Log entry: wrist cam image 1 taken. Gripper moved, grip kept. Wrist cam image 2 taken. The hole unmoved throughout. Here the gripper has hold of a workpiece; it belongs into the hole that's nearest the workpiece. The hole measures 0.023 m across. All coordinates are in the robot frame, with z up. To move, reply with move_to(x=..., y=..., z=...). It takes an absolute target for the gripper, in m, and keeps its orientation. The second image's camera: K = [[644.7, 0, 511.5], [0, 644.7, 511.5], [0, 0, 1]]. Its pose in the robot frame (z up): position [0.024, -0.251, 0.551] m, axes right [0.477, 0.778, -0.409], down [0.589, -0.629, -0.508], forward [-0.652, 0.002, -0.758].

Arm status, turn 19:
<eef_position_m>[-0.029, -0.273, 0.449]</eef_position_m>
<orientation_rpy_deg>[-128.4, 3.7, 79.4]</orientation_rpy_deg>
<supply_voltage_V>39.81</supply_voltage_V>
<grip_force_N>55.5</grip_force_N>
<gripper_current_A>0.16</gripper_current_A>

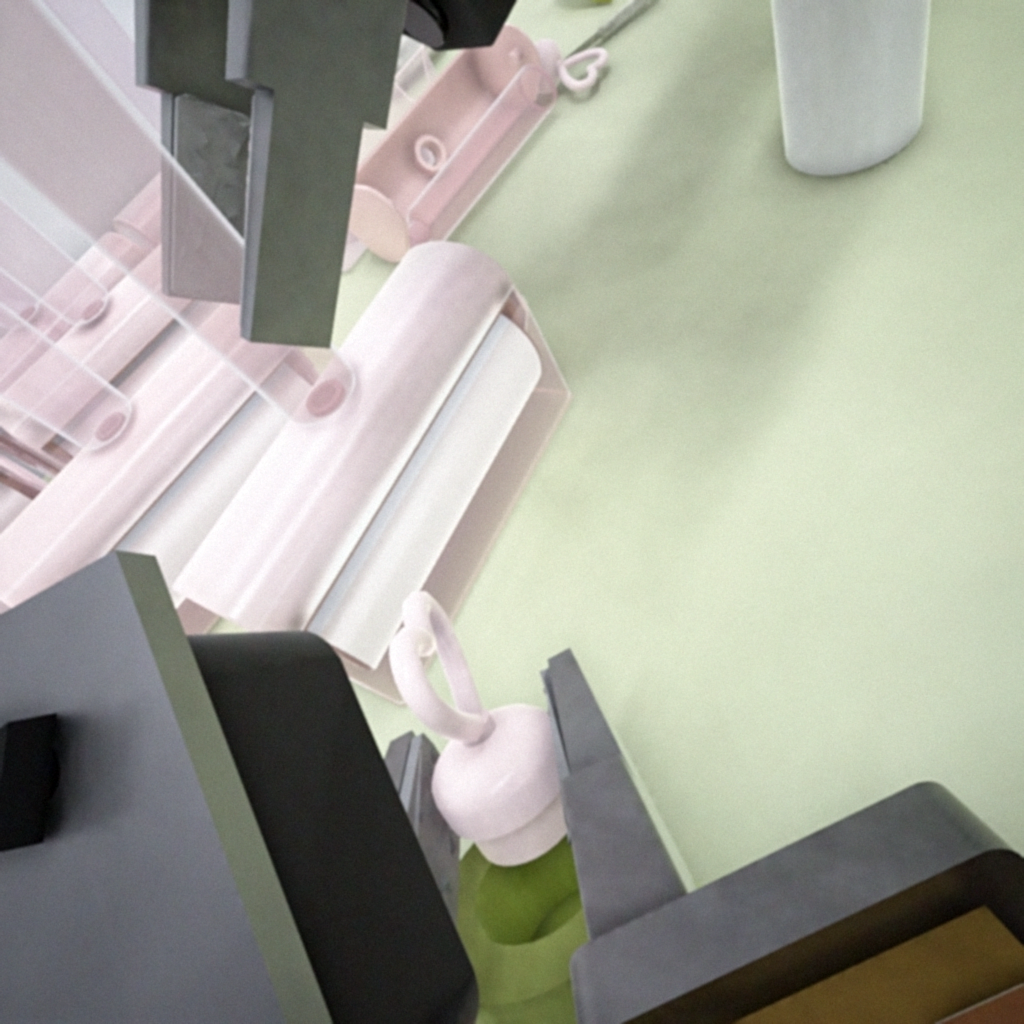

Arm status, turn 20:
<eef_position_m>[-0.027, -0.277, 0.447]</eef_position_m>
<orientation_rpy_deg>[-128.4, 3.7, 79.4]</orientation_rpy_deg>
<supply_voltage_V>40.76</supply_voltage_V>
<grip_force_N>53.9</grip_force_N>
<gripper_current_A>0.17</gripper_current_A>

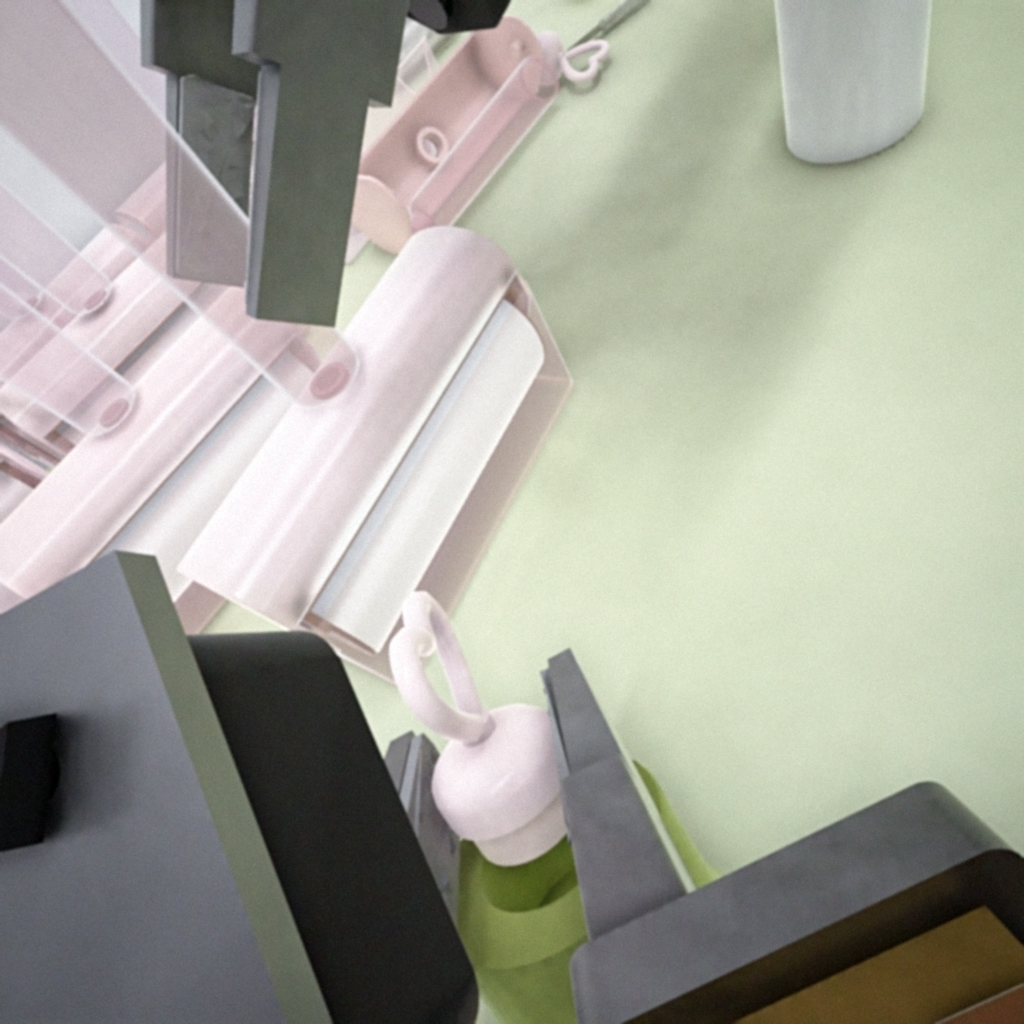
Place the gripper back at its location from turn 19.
move_to(x=-0.029, y=-0.273, z=0.449)
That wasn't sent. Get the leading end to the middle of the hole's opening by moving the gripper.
move_to(x=-0.022, y=-0.277, z=0.448)
